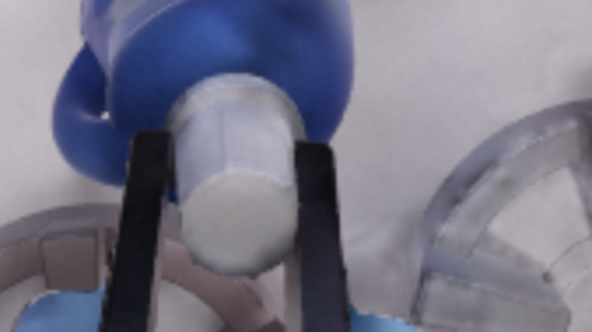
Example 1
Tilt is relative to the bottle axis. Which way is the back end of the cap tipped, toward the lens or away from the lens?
Away from the lens

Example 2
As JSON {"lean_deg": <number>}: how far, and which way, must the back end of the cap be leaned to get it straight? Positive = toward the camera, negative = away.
{"lean_deg": 5.0}

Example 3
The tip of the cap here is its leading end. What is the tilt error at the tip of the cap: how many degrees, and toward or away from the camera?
5.0° toward the camera
